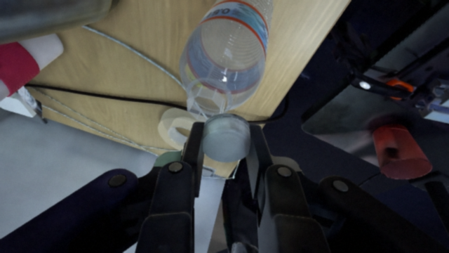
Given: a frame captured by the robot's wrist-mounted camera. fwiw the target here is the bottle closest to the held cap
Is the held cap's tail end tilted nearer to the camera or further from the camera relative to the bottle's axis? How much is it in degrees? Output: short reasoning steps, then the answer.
Leading end at x=226, y=132
10 mm back along its center line: x=226, y=144
If it were straight, that would be at x=222, y=145
The difference has a component of 1.8 px nearer to the camera
At about 1.03 px/mm, that's 1.8 / 1.03 = 1.7 mm
Its tail end leans asin(1.7 / 10) = 10° that way, so its leading end points further from the camera
=> nearer, 10°
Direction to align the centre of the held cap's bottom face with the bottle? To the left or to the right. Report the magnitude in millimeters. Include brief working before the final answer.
Leading end at x=226, y=132, bottle at x=204, y=109
Gap along the axis ≈ 8.9 mm
Pushed straight on, it lands at x=229, y=121
Its miss has a component of 27.6 px to the right
Scale that way ≈ 1.63 px/mm
Offset = 27.6 / 1.63 = 16.9 mm
=> left, 16.9 mm
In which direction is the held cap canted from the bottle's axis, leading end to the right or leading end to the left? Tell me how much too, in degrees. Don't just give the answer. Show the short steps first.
Leading end at x=226, y=132
10 mm back along its center line: x=226, y=144
If it were straight, that would be at x=222, y=145
The difference has a component of 3.2 px to the right
At about 1.79 px/mm, that's 3.2 / 1.79 = 1.8 mm
Its tail end leans asin(1.8 / 10) = 10° that way, so its leading end points to the left
=> left, 10°
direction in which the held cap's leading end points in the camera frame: [0.00, -0.67, 0.74]
